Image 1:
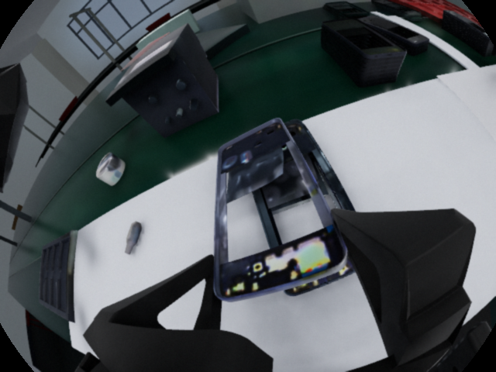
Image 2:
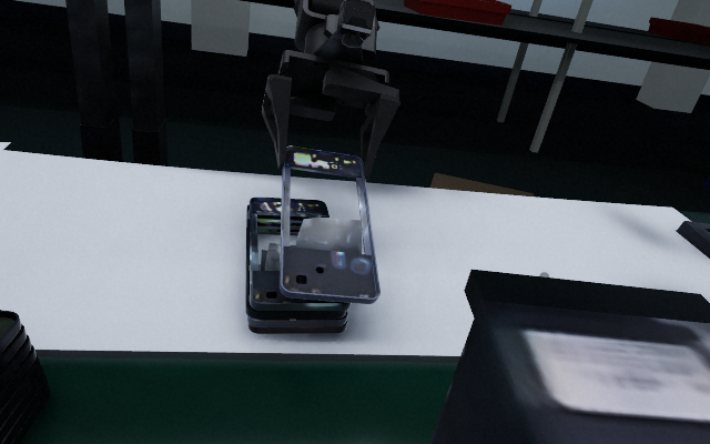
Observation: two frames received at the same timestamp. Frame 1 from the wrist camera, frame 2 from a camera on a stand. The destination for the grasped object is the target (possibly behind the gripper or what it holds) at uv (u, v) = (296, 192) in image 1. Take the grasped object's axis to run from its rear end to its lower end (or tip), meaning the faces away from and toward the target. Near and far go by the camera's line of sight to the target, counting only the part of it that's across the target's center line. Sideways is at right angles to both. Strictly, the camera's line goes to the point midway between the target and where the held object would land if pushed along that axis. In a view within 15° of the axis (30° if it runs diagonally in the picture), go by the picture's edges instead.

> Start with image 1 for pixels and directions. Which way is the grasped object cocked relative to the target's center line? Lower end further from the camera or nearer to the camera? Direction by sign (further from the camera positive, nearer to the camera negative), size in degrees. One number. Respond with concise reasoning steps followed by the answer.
If it were straight, the grasped object would be seen about 32° from end-on
It's seen about 50° from end-on
Its rear end leans 50 - 32 = 18° further from the camera, so its lower end points nearer to the camera
Answer: -18
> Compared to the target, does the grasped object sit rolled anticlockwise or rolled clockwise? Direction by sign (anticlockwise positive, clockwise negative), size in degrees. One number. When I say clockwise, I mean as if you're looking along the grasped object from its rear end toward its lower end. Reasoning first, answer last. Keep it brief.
Across its lower end, its midline runs from (219, 204) to (306, 165)
Matched to the target, that would run from (219, 205) to (306, 163)
So it's rolled about 2° clockwise
Answer: -2
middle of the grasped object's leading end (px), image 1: (261, 185)
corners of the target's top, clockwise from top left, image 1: (236, 145), (299, 116), (378, 261), (285, 299)
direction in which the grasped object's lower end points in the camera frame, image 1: [0.47, 0.63, 0.62]
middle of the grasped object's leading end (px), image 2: (325, 219)
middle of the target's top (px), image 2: (294, 243)
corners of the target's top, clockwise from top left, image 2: (248, 196), (325, 200), (354, 305), (249, 305)
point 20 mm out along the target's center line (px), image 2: (296, 224)
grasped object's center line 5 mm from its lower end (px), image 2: (327, 215)
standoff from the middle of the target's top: 27.9 mm
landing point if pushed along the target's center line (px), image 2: (321, 246)
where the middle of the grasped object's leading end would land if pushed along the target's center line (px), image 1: (270, 199)
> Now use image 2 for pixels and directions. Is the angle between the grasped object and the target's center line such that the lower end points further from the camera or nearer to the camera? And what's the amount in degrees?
further, 17°
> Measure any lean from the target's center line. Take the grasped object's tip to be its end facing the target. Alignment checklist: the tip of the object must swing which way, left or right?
right
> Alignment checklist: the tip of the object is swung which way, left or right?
left
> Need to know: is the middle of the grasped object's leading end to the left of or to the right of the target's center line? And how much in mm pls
right, 24.3 mm
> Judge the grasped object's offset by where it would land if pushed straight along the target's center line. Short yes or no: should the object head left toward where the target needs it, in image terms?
Yes
